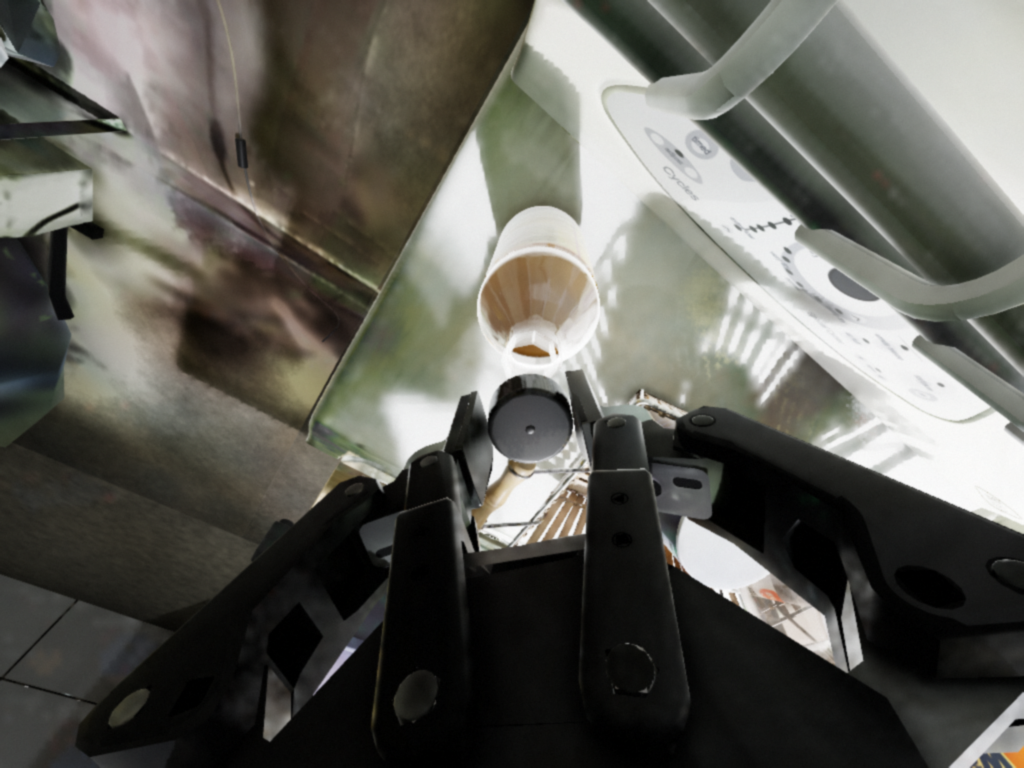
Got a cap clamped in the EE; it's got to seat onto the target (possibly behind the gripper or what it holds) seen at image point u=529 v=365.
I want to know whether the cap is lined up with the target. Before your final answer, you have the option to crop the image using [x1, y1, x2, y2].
[450, 310, 630, 490]
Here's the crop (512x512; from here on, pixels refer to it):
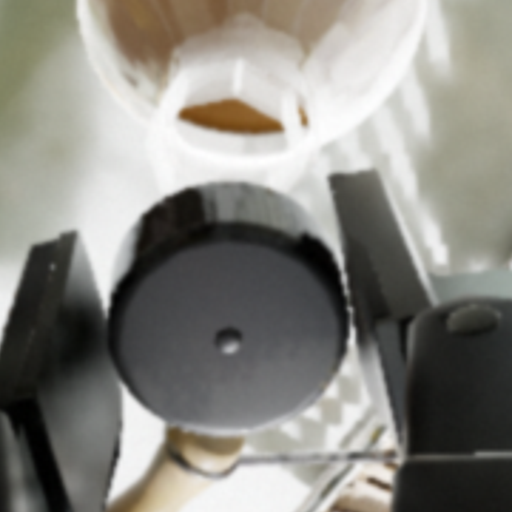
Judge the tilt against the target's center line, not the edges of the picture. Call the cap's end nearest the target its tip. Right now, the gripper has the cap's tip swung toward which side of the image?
Left
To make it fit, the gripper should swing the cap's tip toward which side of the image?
Right
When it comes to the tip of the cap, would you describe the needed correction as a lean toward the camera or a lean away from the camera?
Toward
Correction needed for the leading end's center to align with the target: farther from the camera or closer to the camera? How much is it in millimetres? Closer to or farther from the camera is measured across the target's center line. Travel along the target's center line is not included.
Farther, 2.8 mm
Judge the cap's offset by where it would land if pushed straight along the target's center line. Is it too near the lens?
Yes
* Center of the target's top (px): (224, 158)
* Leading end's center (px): (225, 287)
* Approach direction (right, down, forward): [0.09, -0.58, 0.81]
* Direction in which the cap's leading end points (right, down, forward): [0.03, -0.42, 0.91]
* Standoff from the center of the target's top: 34.9 mm
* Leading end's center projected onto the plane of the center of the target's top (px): (238, 144)
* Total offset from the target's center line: 3.4 mm
